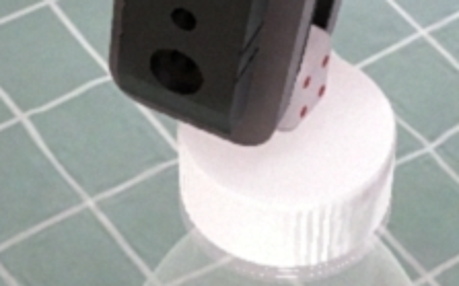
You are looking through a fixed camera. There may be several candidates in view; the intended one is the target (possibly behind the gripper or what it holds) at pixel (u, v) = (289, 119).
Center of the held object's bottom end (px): (273,102)
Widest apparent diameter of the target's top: 218 px
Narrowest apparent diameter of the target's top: 161 px
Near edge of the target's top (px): (287,204)
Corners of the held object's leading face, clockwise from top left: (257,64), (329,95), (289,142), (214,109)
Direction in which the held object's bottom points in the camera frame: [-0.18, 0.65, 0.74]
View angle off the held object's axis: 48.2 degrees
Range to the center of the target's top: 16.8 cm
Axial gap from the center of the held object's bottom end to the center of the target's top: 3.9 mm
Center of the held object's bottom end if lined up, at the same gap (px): (289,99)
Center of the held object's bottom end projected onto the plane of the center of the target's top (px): (272,122)
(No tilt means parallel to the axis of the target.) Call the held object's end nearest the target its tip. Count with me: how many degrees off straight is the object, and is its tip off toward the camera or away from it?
5.5 degrees, toward the camera.
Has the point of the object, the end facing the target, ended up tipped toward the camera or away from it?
Toward the camera
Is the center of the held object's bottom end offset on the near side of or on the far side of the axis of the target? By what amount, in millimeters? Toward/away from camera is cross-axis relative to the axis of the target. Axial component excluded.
Near side, 0.6 mm
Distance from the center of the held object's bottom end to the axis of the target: 2.3 mm
